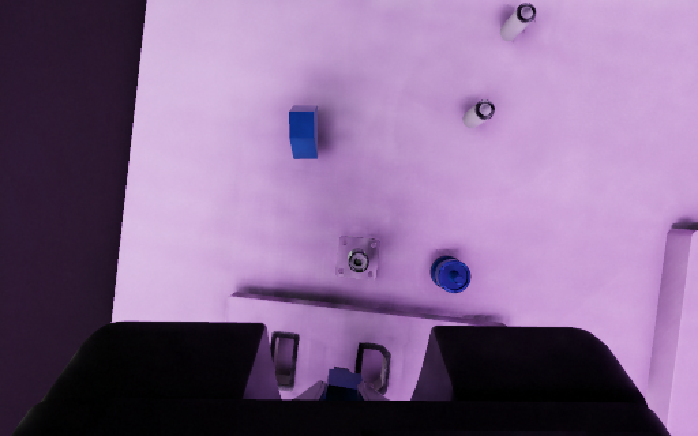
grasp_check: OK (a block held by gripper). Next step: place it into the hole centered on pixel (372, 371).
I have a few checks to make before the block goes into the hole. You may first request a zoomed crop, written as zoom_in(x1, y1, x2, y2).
zoom_in(240, 276, 400, 436)
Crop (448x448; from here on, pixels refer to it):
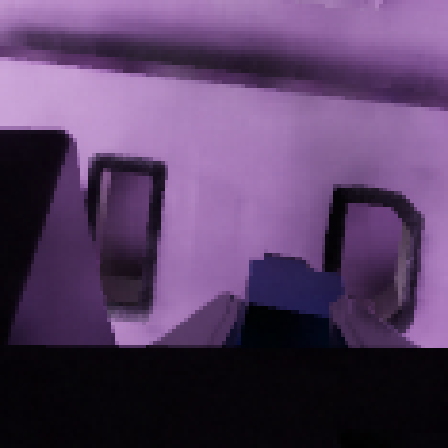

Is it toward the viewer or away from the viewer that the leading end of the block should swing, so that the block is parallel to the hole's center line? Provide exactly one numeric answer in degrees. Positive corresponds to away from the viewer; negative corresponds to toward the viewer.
-2

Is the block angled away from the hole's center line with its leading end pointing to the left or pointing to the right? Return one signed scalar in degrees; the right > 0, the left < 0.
-1

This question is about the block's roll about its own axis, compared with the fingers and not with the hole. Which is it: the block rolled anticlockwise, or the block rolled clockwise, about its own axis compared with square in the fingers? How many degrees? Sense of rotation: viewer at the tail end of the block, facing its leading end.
clockwise, 9 deg

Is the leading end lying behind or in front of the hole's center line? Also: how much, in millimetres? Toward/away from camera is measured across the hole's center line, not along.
behind, 1 mm

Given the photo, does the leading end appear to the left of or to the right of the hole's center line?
left

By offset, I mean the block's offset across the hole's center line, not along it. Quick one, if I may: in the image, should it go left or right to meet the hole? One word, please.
right

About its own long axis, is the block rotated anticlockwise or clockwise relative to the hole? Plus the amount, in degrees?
clockwise, 4 deg

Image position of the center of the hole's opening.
x=373, y=267

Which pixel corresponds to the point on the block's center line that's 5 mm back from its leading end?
x=281, y=330

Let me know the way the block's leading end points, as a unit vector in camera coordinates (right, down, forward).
[-0.02, 0.02, 1.00]

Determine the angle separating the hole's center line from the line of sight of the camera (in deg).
20 deg

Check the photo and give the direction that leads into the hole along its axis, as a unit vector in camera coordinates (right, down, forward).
[-0.01, -0.02, 1.00]

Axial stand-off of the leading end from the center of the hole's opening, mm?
12 mm

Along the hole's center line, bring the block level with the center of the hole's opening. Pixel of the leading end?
x=282, y=283
